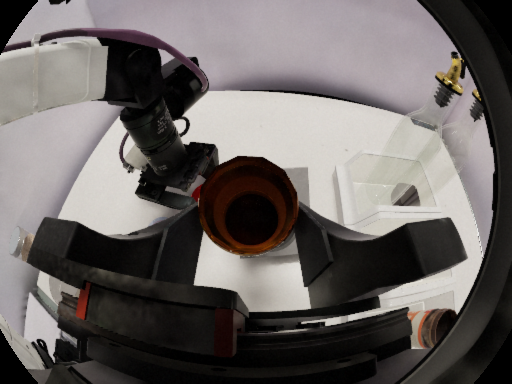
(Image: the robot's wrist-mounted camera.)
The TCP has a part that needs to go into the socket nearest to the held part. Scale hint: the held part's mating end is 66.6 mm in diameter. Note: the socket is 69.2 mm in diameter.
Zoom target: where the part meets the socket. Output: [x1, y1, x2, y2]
[180, 150, 400, 370]
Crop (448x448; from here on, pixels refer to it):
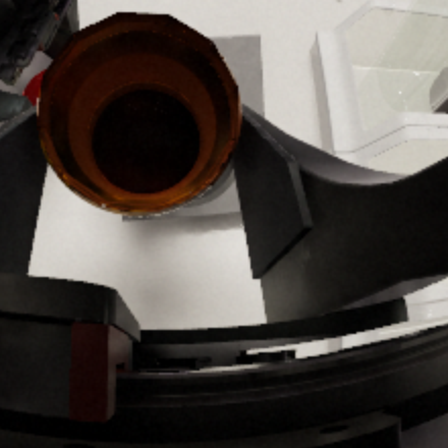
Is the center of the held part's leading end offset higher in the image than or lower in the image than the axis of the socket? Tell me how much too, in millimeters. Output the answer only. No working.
higher, 10.0 mm
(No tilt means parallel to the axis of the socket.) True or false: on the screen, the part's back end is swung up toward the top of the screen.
True
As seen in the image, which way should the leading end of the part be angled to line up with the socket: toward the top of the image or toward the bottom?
top
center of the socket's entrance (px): (186, 152)
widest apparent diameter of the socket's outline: 102 px
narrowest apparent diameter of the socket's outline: 98 px
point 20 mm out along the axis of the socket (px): (189, 159)
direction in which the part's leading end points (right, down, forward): [0.00, 0.21, 0.98]
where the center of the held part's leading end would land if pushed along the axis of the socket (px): (146, 137)
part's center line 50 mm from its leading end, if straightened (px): (144, 162)
